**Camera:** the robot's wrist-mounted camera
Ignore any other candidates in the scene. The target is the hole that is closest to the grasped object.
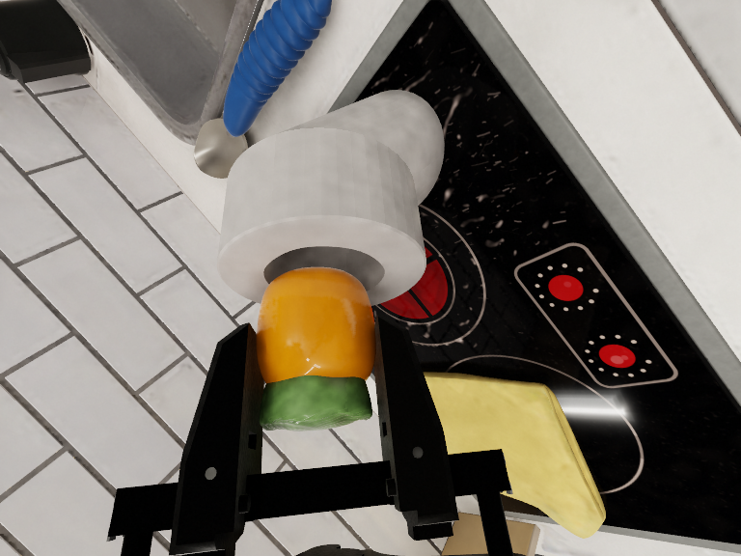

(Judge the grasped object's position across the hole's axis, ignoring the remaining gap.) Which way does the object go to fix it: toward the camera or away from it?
Toward the camera, 4.1 mm.
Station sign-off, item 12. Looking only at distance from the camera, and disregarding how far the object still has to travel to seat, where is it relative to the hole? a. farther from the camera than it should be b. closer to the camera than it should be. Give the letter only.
a
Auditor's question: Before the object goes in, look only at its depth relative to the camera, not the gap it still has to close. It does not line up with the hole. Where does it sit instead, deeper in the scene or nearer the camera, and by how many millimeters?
Deeper in the scene, 4.1 mm
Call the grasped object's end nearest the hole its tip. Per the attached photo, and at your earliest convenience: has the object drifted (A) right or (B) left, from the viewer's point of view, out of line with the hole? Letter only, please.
B
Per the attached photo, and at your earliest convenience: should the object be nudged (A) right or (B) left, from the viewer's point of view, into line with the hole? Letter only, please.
A
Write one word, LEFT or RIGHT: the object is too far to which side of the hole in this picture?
LEFT
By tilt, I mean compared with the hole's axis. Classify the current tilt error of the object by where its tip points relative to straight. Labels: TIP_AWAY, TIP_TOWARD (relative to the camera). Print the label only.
TIP_TOWARD
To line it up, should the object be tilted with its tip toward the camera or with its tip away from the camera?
Tilt it 1.6° with its tip away from the camera.
